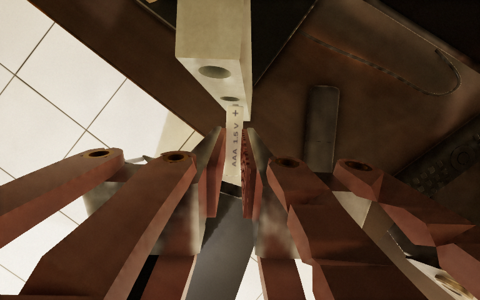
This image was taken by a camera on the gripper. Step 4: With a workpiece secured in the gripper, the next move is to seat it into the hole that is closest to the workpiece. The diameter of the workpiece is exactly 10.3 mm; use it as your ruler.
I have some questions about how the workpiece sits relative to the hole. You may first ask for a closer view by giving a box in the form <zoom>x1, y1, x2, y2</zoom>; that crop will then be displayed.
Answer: <zoom>190, 80, 290, 180</zoom>
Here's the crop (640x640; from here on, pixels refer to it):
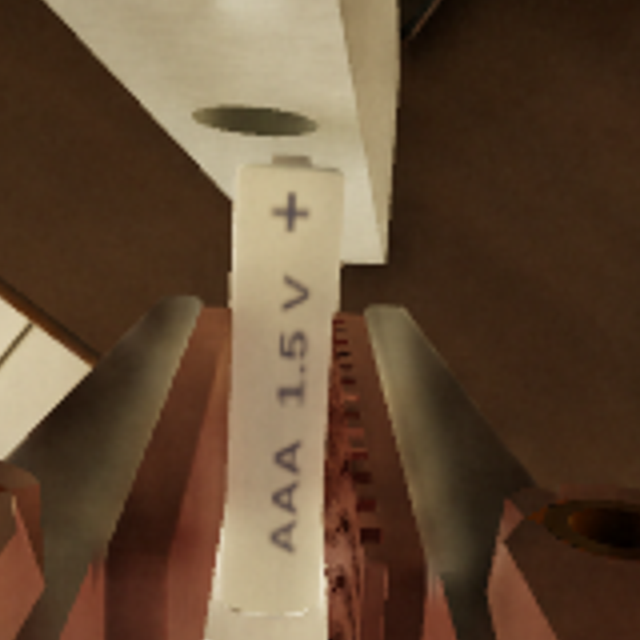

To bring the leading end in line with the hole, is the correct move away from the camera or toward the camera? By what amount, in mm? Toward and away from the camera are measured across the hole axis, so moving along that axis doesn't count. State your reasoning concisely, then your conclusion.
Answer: Leading end at (291, 155), hole at (255, 121)
Gap along the axis ≈ 3.0 mm
Pushed straight in, it lands at (294, 122)
Its miss has a component of 2.3 px toward the camera
Scale that way ≈ 2.41 px/mm
Offset = 2.3 / 2.41 = 1.0 mm
Final answer: away, 1.0 mm

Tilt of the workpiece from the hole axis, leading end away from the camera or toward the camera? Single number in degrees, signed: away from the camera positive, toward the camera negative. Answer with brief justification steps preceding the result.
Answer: If it were straight, the workpiece would be seen about 79° from end-on
It's seen about 87° from end-on
Its rear end leans 87 - 79 = 8° away from the camera, so its leading end points toward the camera
Final answer: -8

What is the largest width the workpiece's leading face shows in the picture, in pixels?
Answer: 109 px

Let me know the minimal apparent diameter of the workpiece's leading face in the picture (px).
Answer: 6 px

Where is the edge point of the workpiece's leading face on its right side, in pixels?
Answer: (346, 159)

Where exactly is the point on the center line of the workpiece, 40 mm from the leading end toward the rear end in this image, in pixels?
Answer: (270, 562)

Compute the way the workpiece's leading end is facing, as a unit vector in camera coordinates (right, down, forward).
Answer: [0.06, -0.98, -0.20]
